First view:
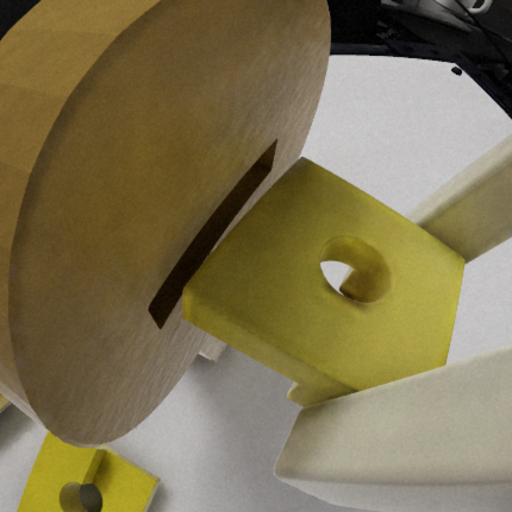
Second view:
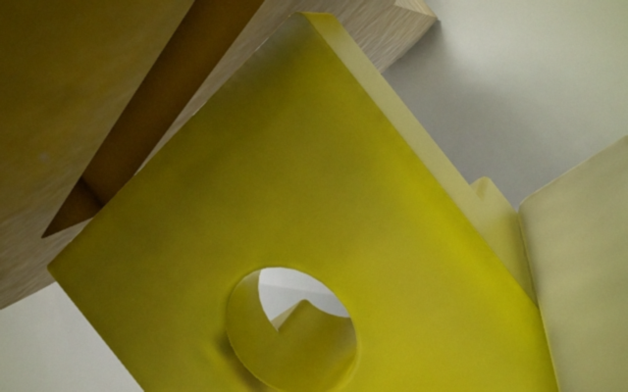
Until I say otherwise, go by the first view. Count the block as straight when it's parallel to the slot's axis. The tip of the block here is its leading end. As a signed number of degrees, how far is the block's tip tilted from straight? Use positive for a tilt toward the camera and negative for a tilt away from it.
+2°

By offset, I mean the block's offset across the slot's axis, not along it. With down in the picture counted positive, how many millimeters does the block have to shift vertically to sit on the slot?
2.6 mm

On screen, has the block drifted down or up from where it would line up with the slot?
Up

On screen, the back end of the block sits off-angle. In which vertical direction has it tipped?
Down

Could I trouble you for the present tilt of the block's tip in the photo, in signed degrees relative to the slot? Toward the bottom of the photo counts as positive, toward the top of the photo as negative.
-4°

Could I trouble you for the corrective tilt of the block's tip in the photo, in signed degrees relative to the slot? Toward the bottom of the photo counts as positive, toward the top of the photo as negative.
+4°
